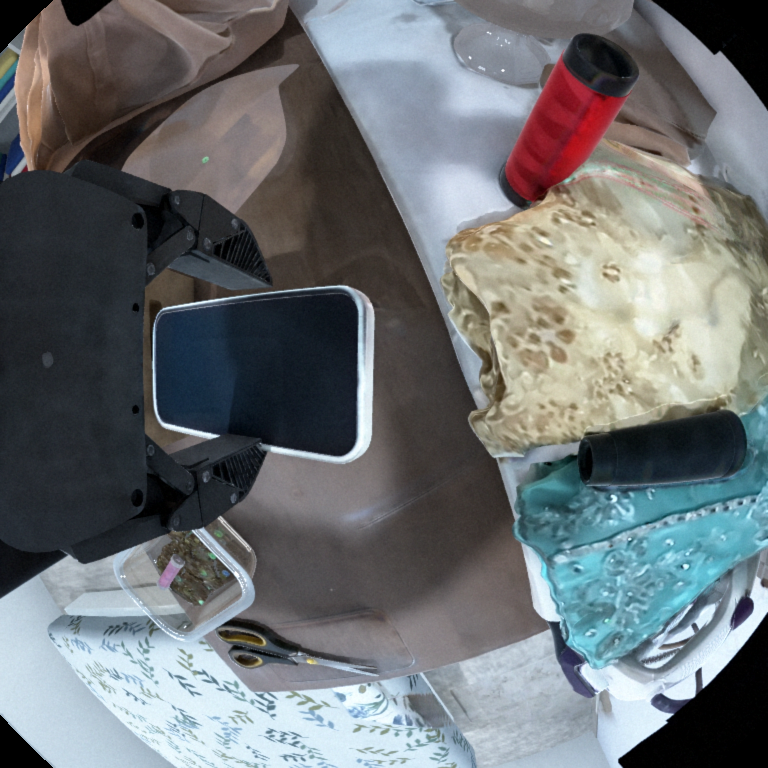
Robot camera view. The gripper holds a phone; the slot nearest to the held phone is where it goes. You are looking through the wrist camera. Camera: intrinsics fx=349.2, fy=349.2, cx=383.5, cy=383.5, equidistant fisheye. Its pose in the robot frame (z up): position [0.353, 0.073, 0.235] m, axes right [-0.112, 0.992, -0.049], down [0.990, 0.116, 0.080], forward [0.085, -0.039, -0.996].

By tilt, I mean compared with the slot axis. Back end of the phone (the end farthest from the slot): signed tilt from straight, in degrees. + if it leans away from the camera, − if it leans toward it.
-18°
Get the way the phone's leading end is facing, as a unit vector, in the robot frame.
[0.09, -0.95, -0.30]
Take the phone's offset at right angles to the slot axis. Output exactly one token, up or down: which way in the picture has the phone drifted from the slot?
down
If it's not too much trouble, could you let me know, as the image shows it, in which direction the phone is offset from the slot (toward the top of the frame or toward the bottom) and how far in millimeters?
Toward the bottom of the frame, 7.4 mm
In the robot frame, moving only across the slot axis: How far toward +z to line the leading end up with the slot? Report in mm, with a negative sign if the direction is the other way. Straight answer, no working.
-7.9
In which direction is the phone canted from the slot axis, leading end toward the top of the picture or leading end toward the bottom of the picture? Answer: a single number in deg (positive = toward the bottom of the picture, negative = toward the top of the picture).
-5
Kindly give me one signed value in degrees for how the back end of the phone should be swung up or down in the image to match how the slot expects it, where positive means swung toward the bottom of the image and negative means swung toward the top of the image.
-5°
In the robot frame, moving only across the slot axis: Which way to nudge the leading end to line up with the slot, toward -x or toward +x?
-x
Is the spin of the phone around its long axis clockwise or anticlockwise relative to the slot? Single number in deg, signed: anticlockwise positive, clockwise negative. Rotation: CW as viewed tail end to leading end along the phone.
-1
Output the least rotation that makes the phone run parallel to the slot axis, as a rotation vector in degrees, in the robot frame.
[-17, -3, 6]
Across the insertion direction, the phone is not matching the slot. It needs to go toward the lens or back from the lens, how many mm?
Back from the lens, 8.3 mm.
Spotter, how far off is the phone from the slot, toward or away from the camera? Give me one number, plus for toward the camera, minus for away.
+8.3 mm
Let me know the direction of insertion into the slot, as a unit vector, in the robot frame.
[0.19, -0.98, 0.00]
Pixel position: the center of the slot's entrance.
[157, 357]
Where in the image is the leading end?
[158, 367]
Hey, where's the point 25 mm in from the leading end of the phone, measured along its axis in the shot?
[177, 368]
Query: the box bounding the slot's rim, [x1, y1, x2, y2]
[149, 298, 169, 416]
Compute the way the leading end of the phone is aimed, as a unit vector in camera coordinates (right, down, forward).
[-0.94, -0.05, 0.34]
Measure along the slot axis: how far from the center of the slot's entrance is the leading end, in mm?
6.3 mm
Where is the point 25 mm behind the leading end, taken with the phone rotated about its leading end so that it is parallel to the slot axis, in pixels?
[185, 364]
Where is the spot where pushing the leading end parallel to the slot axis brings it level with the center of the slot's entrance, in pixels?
[151, 368]
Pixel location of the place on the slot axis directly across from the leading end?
[164, 356]
